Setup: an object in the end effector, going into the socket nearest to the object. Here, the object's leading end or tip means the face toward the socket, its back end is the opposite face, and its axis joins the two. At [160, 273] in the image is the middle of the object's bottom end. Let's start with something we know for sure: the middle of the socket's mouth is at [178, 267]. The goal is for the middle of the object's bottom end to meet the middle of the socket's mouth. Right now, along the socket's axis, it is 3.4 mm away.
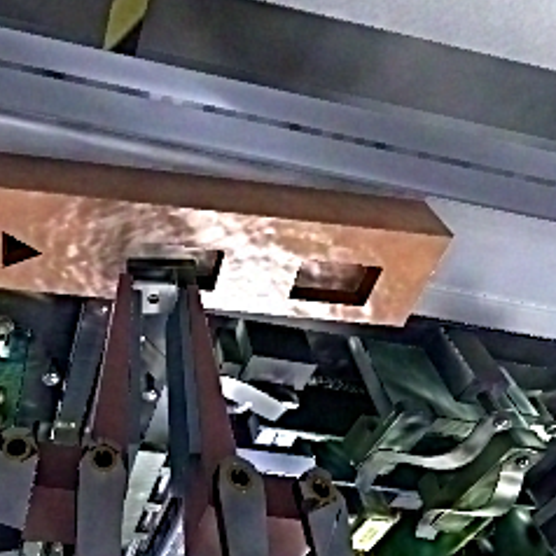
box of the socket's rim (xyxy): [133, 242, 225, 291]
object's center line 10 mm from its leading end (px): [161, 291]
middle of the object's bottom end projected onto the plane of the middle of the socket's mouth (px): [160, 267]
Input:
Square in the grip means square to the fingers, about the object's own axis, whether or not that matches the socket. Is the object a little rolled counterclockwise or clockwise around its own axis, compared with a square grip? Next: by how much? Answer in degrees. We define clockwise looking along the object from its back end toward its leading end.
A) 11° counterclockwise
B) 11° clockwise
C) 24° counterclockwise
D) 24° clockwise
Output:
A
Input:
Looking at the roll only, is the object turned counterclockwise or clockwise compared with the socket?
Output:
counterclockwise
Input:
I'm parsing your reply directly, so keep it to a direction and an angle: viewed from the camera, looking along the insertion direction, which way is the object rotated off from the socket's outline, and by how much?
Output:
counterclockwise 7°
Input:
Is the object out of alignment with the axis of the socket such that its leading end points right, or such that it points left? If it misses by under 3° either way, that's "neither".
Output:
neither
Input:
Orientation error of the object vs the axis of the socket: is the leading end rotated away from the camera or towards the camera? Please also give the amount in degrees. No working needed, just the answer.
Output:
away, 4°
